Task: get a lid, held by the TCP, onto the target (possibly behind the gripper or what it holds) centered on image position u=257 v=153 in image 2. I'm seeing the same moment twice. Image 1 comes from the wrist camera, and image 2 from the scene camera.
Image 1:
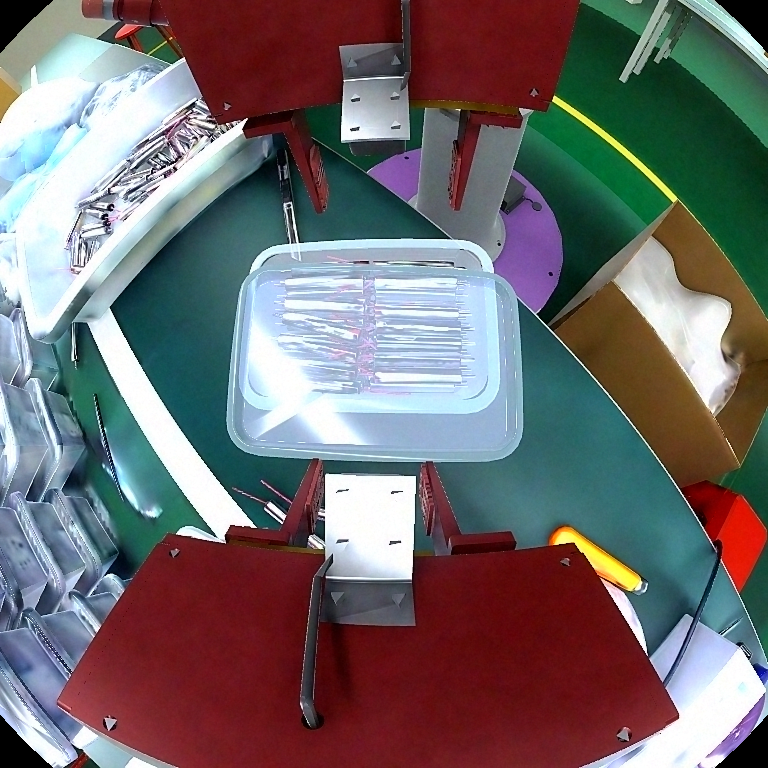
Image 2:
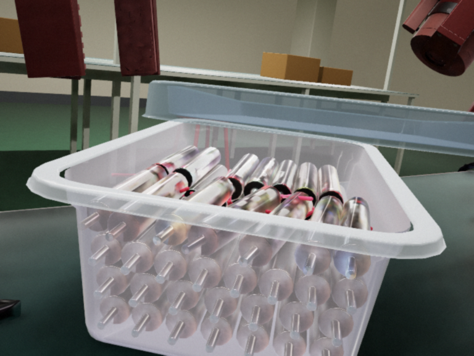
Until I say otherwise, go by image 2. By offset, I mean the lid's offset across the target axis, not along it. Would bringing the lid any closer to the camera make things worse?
No

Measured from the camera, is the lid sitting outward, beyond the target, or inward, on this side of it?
Outward

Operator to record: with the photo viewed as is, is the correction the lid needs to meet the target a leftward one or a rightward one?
Leftward

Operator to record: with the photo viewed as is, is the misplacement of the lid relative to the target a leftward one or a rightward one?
Rightward

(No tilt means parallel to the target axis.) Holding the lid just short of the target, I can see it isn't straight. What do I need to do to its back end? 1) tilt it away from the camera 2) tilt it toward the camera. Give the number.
2

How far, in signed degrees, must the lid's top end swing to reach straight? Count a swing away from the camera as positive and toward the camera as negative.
-6°

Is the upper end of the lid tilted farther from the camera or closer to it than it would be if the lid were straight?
farther
